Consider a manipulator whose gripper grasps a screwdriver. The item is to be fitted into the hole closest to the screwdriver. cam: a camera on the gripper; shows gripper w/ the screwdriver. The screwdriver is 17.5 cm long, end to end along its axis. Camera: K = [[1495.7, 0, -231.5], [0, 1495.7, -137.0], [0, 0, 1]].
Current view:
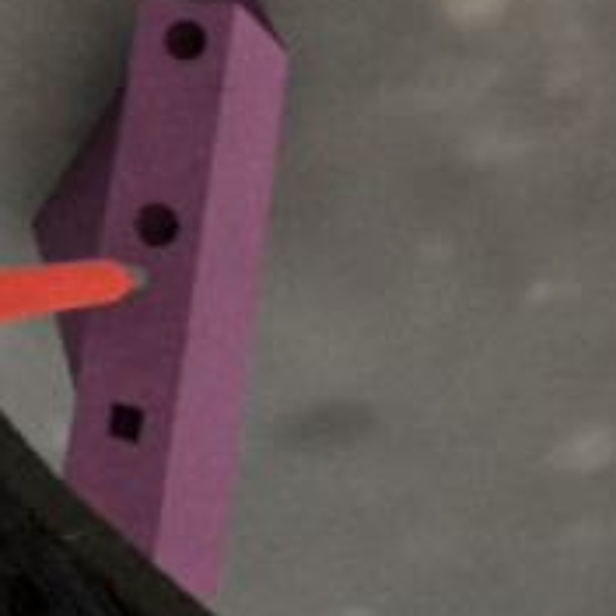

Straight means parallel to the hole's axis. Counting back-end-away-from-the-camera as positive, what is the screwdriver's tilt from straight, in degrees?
-5 degrees
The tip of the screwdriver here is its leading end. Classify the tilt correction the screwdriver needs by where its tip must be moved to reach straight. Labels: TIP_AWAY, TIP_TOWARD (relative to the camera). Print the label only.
TIP_TOWARD
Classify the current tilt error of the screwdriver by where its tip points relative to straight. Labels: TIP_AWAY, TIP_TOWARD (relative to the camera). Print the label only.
TIP_AWAY
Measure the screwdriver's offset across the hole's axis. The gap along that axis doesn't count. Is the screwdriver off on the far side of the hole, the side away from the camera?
No
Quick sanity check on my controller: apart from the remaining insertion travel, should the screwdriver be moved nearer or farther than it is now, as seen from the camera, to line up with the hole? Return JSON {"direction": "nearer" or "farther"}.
{"direction": "farther"}
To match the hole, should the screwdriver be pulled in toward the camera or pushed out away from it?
Pushed out
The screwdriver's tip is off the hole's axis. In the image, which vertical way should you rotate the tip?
Down
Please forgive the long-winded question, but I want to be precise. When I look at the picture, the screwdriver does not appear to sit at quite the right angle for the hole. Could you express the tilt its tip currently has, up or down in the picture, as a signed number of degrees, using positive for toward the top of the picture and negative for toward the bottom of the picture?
+8°
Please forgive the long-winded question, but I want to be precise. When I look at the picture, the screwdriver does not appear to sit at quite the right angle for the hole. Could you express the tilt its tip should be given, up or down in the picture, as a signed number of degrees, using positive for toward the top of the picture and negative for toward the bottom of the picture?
-8°
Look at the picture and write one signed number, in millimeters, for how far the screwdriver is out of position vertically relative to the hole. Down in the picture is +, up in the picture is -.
+8.5 mm
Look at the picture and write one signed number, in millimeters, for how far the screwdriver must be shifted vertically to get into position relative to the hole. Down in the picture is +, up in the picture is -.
-8.5 mm
